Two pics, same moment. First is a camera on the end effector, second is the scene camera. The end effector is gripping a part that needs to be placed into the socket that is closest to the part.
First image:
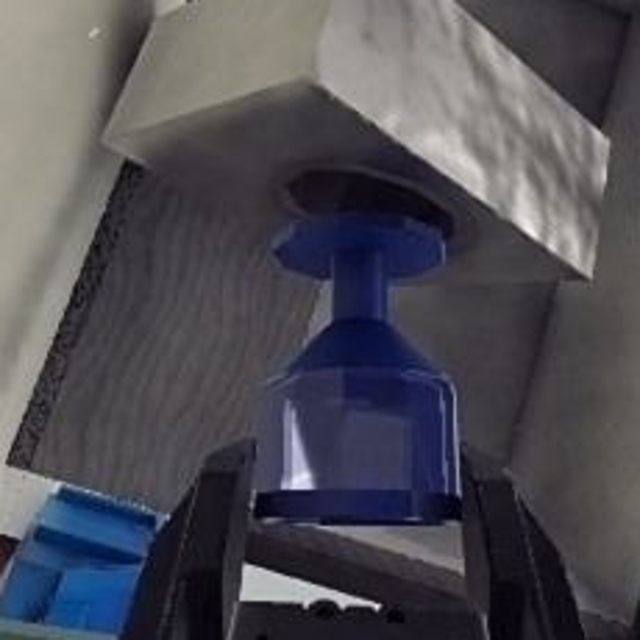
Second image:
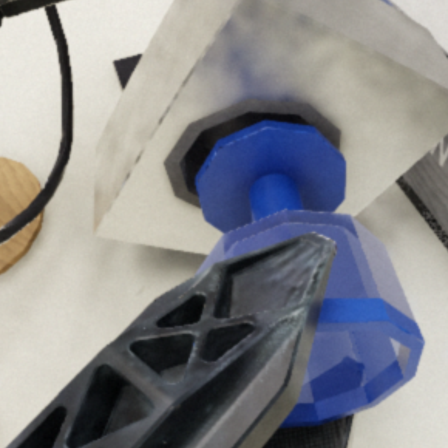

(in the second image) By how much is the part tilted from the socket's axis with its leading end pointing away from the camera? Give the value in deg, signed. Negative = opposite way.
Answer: 14
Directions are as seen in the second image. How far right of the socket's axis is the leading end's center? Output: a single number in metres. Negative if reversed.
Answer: 0.0035
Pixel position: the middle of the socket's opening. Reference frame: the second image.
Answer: (255, 164)
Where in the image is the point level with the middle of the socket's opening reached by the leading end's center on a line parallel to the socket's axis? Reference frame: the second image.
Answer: (266, 163)
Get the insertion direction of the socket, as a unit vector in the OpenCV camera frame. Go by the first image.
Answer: [0.27, -0.85, 0.45]
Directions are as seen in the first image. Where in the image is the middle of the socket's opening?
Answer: (370, 210)
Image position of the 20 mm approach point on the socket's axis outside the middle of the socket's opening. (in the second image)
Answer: (267, 221)
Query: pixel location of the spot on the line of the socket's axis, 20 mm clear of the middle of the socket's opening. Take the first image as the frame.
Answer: (350, 284)
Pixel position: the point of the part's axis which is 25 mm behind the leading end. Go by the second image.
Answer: (285, 246)
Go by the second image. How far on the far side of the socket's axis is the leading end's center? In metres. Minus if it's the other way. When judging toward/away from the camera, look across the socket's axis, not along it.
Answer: 0.0005
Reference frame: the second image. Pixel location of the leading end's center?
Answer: (271, 183)
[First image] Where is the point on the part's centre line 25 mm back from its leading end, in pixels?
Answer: (359, 341)
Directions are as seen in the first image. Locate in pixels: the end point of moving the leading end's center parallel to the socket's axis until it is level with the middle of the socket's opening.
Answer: (367, 214)
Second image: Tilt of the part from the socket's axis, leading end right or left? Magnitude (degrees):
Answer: 1° right
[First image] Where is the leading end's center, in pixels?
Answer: (359, 242)
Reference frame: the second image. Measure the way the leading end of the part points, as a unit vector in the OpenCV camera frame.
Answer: [-0.19, -0.58, 0.79]
